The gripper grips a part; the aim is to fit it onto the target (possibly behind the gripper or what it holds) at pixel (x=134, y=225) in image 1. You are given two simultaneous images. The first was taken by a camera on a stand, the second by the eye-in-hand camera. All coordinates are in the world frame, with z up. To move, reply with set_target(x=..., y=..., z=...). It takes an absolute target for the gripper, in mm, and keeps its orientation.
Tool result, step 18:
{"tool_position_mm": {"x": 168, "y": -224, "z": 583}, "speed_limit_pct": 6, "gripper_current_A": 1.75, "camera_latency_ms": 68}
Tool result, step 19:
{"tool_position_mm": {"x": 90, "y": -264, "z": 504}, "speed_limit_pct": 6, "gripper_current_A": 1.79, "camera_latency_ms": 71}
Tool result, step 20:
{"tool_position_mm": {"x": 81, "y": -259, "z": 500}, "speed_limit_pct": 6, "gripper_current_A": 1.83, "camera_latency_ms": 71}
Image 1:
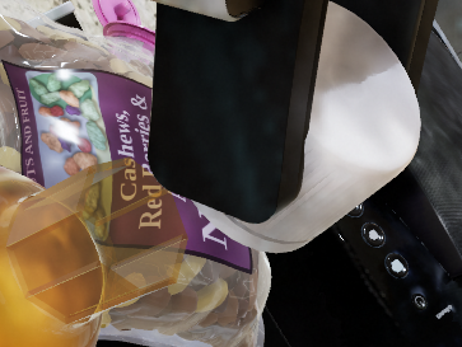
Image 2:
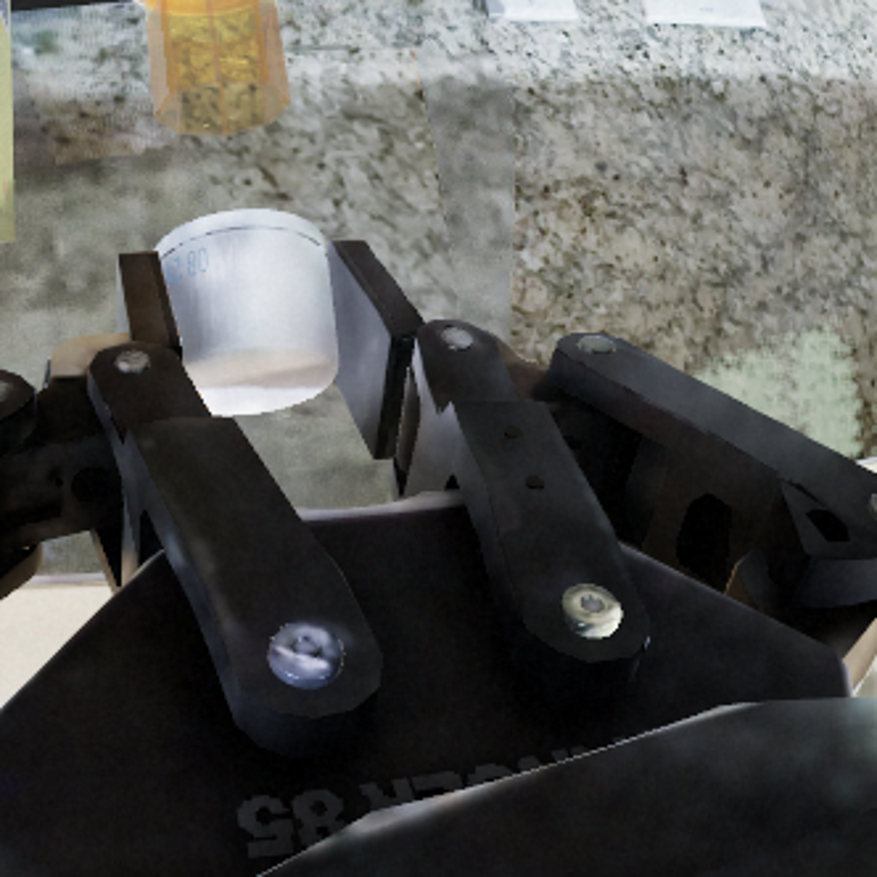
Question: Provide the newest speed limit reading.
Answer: 6%

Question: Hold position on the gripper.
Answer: set_target(x=81, y=-259, z=500)
